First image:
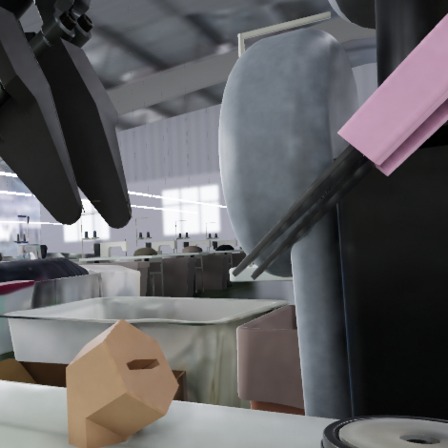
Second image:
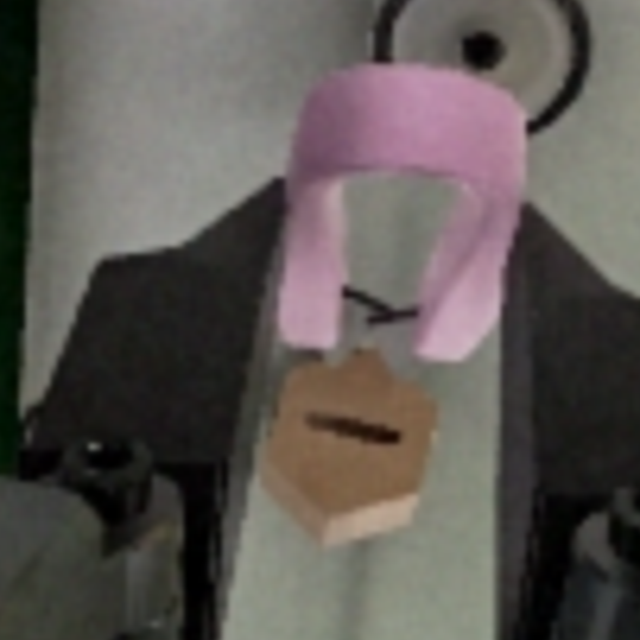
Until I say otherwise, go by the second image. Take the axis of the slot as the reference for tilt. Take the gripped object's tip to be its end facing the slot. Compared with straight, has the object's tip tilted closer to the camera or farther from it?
Farther from the camera.

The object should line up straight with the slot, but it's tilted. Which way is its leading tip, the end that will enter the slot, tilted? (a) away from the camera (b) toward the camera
a

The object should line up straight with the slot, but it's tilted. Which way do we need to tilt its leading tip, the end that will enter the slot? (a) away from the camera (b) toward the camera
b

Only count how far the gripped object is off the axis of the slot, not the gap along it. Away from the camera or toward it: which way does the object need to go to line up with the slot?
away
